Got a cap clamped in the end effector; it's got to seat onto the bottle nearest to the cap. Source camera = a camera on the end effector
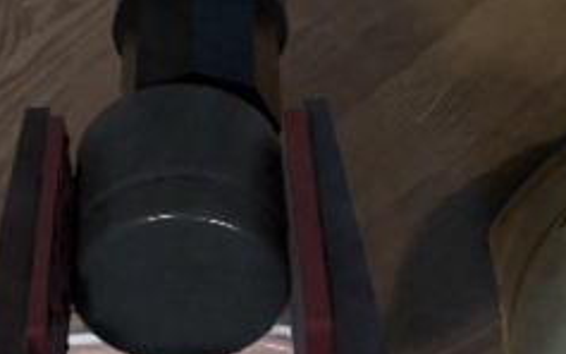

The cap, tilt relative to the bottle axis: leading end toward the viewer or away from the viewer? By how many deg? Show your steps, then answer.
Leading end at (179, 167)
20 mm back along its center line: (180, 260)
If it were straight, that would be at (177, 271)
The difference has a component of 10.4 px toward the viewer
At about 4.57 px/mm, that's 10.4 / 4.57 = 2.3 mm
Its rear end leans asin(2.3 / 20) = 7° that way, so its leading end points away from the viewer
Final answer: 7° away

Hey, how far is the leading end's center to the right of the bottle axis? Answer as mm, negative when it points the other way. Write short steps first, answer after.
Leading end at (179, 167), bottle at (199, 133)
Gap along the axis ≈ 10.2 mm
Pushed straight on, it lands at (180, 119)
Its miss has a component of 18.6 px to the left
Scale that way ≈ 6.42 px/mm
Offset = 18.6 / 6.42 = 2.9 mm
Final answer: -2.9

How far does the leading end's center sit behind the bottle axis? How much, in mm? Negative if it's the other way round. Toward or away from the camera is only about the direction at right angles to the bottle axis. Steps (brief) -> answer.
Leading end at (179, 167), bottle at (199, 133)
Gap along the axis ≈ 10.2 mm
Pushed straight on, it lands at (180, 119)
Its miss has a component of 13.3 px toward the viewer
Scale that way ≈ 4.56 px/mm
Offset = 13.3 / 4.56 = 2.9 mm
Final answer: -2.9

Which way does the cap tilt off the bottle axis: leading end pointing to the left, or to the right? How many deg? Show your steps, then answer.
Leading end at (179, 167)
20 mm back along its center line: (180, 260)
If it were straight, that would be at (177, 271)
The difference has a component of 3.1 px to the right
At about 7.18 px/mm, that's 3.1 / 7.18 = 0.4 mm
Its rear end leans asin(0.4 / 20) = 1° that way, so its leading end points to the left
Final answer: 1° left

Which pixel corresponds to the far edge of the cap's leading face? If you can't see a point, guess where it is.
(179, 243)

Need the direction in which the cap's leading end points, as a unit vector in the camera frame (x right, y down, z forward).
[-0.02, -0.64, 0.76]

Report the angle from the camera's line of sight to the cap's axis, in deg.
40
